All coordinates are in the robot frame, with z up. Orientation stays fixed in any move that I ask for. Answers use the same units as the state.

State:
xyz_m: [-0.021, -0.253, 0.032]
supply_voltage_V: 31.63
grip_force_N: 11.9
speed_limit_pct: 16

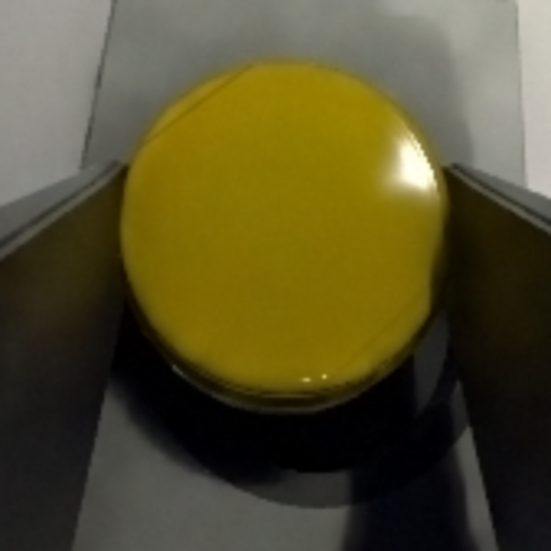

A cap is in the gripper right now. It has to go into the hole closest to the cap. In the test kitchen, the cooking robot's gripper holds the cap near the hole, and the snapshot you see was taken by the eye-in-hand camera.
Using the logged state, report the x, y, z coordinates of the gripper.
[-0.021, -0.253, 0.032]
